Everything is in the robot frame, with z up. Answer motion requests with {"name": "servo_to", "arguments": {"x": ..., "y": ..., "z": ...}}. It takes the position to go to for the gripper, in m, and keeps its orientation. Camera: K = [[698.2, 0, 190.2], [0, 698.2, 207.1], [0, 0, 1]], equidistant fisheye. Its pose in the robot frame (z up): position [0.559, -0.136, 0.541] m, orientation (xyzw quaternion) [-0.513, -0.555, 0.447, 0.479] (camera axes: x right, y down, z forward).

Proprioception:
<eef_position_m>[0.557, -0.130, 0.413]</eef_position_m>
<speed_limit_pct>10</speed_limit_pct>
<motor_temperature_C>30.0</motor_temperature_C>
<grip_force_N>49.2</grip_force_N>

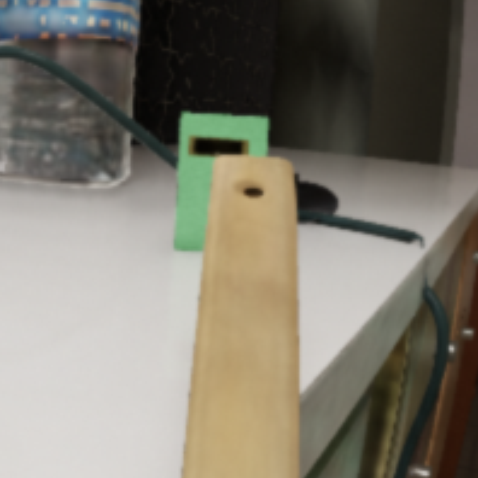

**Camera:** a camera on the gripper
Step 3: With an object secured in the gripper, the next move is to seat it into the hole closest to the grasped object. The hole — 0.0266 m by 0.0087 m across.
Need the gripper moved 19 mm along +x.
{"name": "servo_to", "arguments": {"x": 0.576, "y": -0.130, "z": 0.413}}
